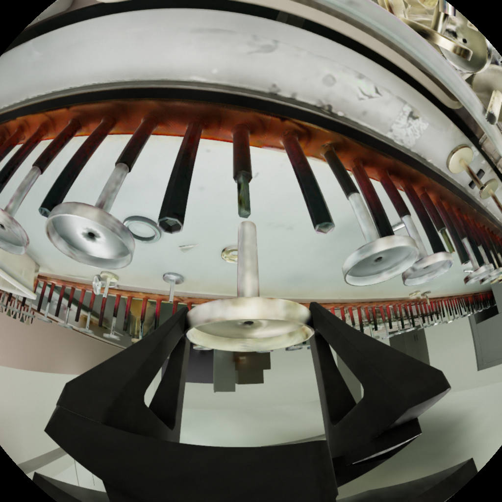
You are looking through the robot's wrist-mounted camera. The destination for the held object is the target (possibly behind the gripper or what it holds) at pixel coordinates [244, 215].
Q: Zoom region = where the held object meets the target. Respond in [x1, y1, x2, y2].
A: [200, 180, 300, 280]
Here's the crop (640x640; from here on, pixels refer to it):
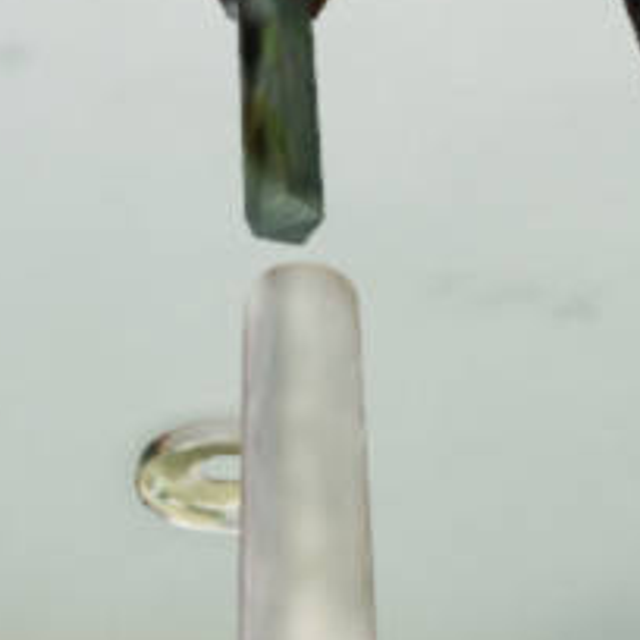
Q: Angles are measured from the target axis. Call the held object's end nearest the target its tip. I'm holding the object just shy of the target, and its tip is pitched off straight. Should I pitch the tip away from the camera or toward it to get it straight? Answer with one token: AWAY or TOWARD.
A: TOWARD
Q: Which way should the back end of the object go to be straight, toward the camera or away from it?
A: Away from the camera, by 6°.
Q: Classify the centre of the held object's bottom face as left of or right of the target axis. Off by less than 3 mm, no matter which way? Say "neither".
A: neither
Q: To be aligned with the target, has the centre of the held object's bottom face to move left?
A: yes
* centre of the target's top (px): [284, 225]
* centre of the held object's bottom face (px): [300, 302]
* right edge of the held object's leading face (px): [358, 302]
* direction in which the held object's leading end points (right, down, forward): [-0.02, -0.80, 0.60]
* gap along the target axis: 10.2 mm
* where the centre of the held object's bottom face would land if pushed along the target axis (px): [299, 229]
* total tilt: 6°
